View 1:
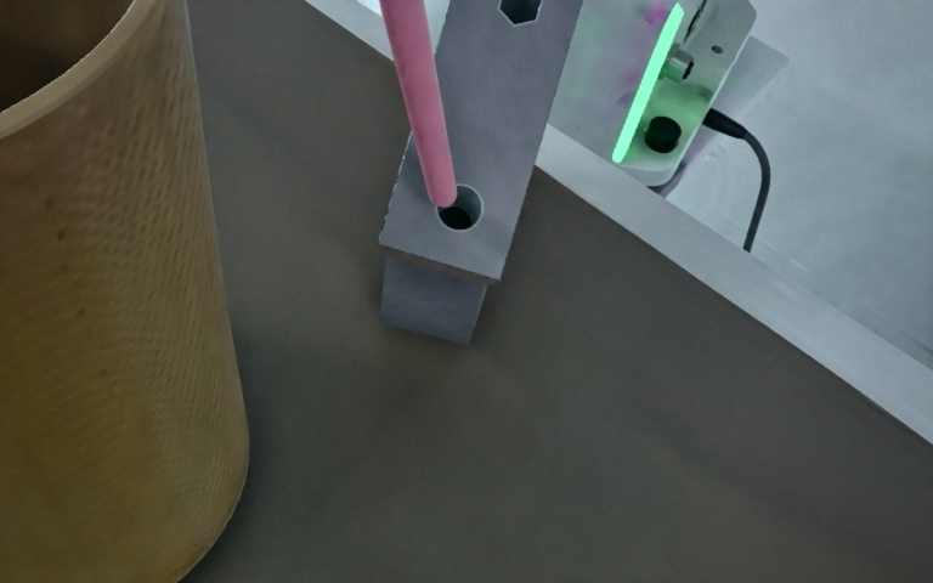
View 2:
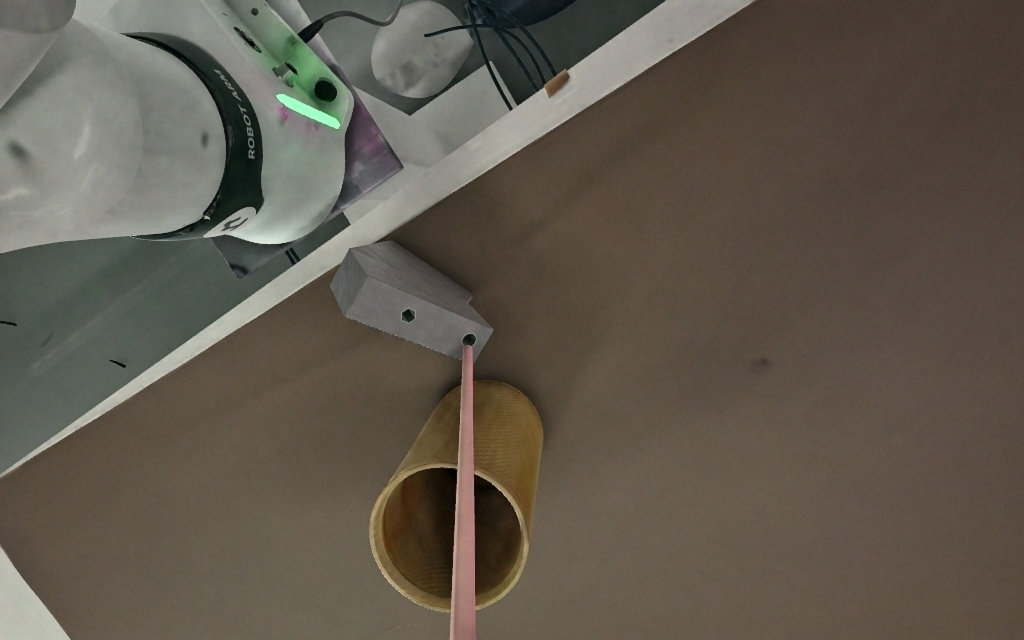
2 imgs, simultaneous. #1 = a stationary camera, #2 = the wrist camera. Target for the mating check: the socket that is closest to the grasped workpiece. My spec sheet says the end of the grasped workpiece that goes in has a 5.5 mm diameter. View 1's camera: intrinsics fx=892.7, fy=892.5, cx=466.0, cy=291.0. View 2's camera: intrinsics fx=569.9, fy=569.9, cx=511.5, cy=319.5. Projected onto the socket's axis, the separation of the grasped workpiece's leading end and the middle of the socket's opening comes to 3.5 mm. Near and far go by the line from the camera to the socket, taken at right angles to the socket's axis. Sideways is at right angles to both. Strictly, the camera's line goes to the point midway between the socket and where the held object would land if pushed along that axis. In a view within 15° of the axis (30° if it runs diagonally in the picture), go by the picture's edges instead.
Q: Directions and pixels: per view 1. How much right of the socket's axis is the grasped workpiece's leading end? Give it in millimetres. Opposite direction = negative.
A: -3
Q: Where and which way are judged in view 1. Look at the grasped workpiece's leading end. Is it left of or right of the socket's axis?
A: left
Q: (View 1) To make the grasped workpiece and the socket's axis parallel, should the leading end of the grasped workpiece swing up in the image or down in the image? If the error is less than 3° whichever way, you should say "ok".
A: up
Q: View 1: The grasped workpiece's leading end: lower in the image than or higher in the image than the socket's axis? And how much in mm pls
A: 1 mm higher
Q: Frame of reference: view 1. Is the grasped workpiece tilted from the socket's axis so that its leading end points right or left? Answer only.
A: right
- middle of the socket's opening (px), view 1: [459, 207]
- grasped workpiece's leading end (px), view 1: [443, 197]
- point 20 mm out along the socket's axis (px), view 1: [464, 194]
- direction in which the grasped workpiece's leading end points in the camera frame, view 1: [0.08, 0.37, 0.93]
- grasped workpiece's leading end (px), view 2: [467, 347]
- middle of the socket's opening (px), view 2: [469, 340]
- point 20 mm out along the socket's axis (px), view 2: [482, 356]
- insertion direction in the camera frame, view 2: [-0.43, -0.41, 0.80]
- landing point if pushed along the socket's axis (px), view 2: [465, 344]
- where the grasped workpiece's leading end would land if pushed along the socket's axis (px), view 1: [443, 200]
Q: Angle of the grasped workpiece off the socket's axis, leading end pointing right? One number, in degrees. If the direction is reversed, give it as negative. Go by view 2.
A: 19
